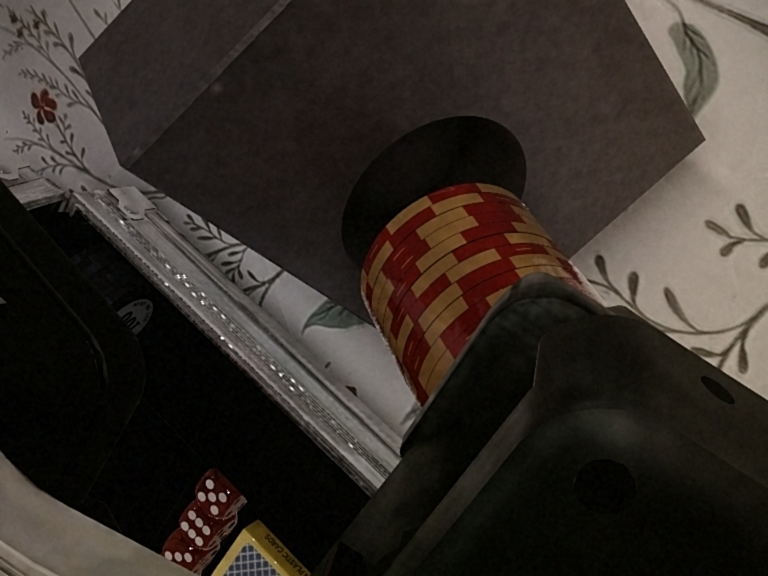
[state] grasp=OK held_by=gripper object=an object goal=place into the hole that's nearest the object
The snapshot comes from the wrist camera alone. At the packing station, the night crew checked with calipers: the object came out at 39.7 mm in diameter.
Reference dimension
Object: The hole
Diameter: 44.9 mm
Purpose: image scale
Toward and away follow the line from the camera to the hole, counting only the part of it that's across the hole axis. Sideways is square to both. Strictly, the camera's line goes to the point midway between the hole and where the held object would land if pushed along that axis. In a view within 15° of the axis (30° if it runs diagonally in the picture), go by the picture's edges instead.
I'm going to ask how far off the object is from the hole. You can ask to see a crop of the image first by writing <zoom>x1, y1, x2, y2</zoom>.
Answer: <zoom>280, 50, 630, 400</zoom>
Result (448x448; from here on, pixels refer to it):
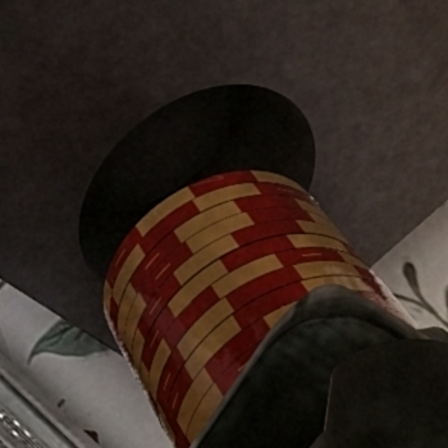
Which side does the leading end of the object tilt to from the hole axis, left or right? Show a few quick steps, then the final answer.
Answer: Leading end at (215, 271)
10 mm back along its center line: (241, 309)
If it were straight, that would be at (244, 310)
The difference has a component of 1.7 px left
At about 6.3 px/mm, that's 1.7 / 6.3 = 0.3 mm
Its tail end leans asin(0.3 / 10) = 2° that way, so its leading end points right
Answer: Right
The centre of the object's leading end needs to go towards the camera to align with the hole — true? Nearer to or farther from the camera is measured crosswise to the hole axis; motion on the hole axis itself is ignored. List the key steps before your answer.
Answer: Leading end at (215, 271), hole at (200, 199)
Gap along the axis ≈ 13.3 mm
Pushed straight in, it lands at (180, 224)
Its miss has a component of 7.6 px away from the camera
Scale that way ≈ 3.97 px/mm
Offset = 7.6 / 3.97 = 1.9 mm
Answer: Yes
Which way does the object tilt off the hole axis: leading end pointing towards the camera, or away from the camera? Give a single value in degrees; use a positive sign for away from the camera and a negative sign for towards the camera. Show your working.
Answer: Leading end at (215, 271)
10 mm back along its center line: (241, 309)
If it were straight, that would be at (244, 310)
The difference has a component of 2.5 px towards the camera
At about 3.84 px/mm, that's 2.5 / 3.84 = 0.7 mm
Its tail end leans asin(0.7 / 10) = 4° that way, so its leading end points away from the camera
Answer: 4
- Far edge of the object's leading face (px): (262, 333)
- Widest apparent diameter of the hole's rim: 265 px
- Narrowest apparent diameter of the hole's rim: 180 px
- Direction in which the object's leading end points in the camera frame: [-0.35, -0.62, 0.70]
